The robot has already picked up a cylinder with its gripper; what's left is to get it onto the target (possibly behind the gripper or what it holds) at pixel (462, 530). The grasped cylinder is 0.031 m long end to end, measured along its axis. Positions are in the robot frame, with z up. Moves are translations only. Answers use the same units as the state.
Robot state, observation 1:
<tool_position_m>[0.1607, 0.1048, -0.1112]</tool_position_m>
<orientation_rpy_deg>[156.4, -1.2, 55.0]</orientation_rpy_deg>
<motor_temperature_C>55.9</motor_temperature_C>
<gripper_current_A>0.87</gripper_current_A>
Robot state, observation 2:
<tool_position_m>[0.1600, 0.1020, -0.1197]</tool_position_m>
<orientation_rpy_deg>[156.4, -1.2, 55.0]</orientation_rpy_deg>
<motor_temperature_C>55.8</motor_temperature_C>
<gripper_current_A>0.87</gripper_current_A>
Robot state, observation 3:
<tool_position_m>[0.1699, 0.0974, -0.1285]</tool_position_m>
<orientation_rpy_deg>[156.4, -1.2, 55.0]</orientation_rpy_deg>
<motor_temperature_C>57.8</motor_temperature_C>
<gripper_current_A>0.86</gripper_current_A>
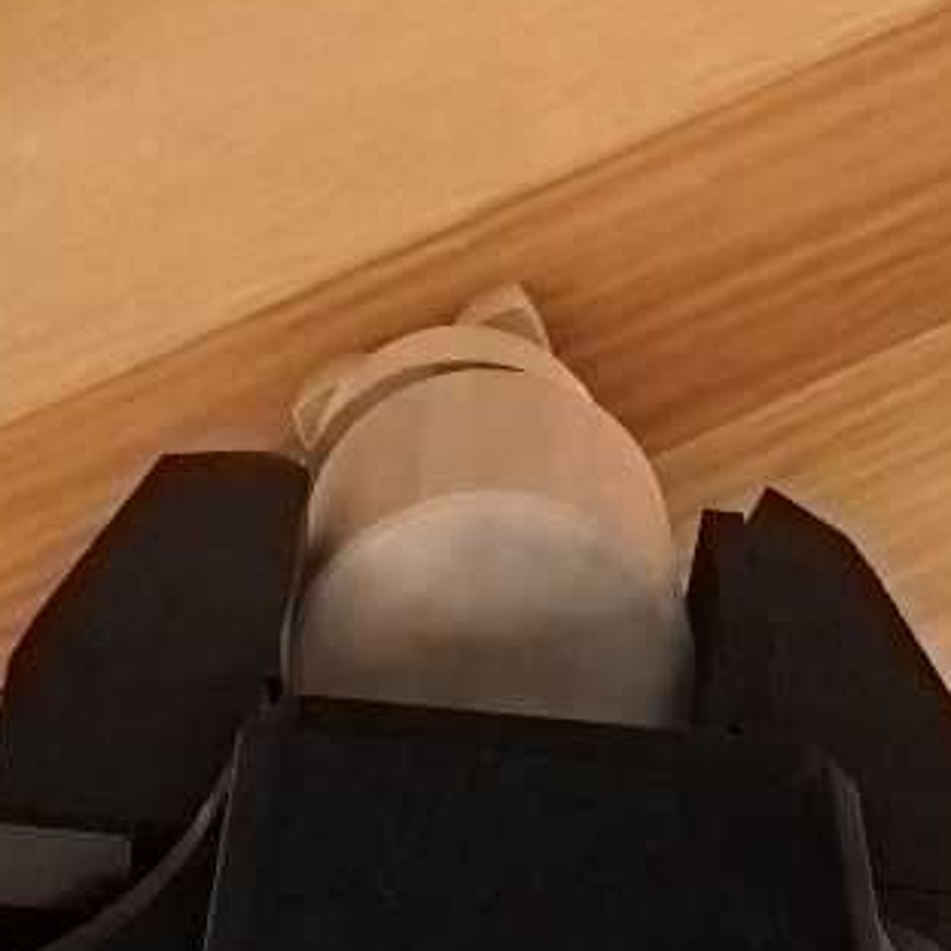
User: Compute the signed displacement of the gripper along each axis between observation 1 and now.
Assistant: [0.0092, -0.0074, -0.0173]
